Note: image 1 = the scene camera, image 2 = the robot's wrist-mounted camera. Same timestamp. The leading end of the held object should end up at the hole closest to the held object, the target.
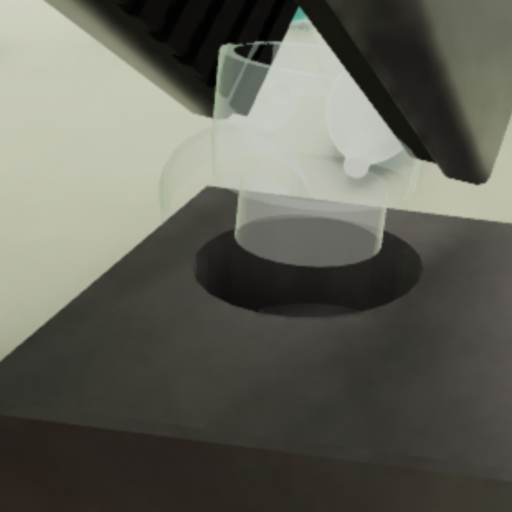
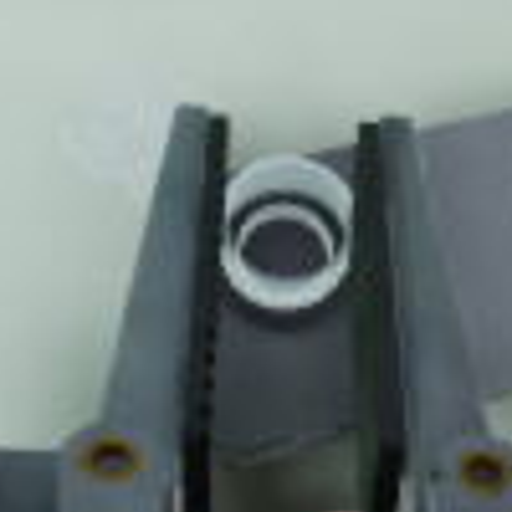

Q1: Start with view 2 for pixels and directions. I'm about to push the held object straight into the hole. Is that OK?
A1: No. Tilt the held object's back end 5° down in the image, pivoting on its leading end. Then slide it straight in.
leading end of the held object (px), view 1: (309, 238)
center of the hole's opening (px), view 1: (311, 261)
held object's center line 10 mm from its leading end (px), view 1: (320, 141)
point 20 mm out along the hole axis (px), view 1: (321, 66)
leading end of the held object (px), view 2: (283, 260)
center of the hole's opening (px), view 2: (284, 263)
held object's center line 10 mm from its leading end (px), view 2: (285, 239)
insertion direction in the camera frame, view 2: [-0.14, 0.20, 0.97]
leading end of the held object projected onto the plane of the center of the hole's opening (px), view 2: (283, 264)
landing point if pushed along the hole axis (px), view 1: (308, 261)
